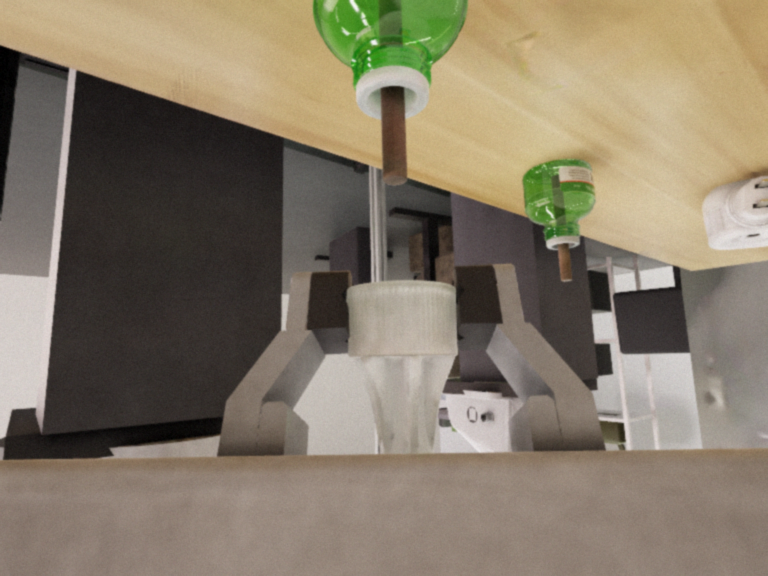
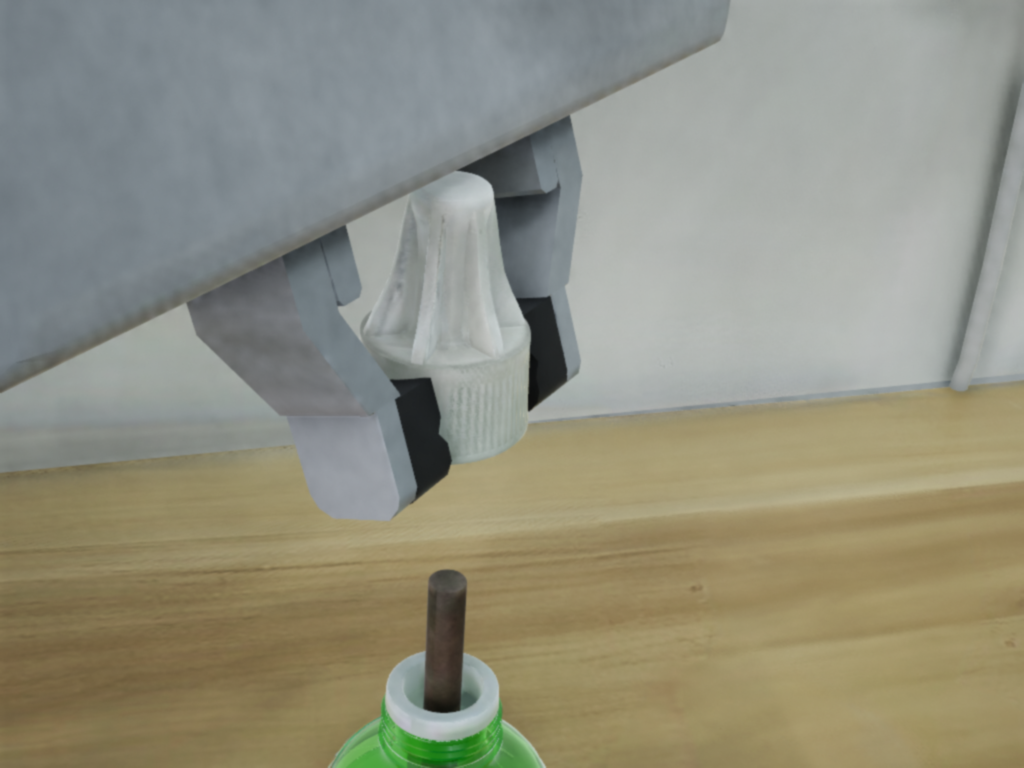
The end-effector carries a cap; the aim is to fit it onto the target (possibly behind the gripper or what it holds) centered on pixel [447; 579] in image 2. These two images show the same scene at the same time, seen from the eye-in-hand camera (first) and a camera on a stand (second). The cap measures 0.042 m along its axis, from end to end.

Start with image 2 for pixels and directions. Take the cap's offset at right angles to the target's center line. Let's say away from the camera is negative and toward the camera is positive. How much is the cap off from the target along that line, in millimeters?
-2.1 mm
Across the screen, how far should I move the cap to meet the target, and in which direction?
2.3 mm to the right
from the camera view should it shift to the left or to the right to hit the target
to the right
